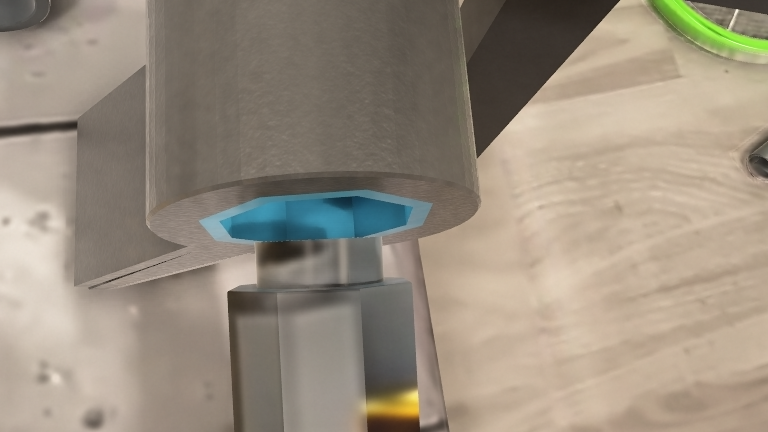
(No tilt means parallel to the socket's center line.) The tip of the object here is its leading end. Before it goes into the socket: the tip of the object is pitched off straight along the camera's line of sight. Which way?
Toward the lens
